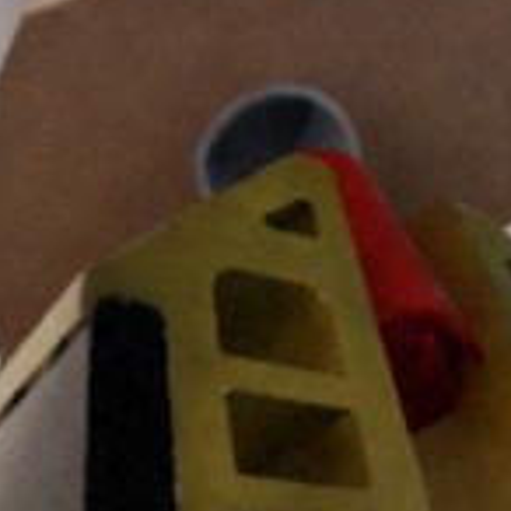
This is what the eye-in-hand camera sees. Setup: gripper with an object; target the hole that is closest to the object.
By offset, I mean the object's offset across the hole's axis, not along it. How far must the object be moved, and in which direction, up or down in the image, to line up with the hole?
1.8 mm up

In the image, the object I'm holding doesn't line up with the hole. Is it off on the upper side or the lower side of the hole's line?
lower

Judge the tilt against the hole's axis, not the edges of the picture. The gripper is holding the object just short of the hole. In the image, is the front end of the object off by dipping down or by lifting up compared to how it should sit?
up

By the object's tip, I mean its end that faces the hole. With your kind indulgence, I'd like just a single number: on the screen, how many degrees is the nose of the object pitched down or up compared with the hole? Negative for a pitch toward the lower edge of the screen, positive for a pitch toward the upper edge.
+5°

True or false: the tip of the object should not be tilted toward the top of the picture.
True

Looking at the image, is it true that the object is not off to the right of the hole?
No
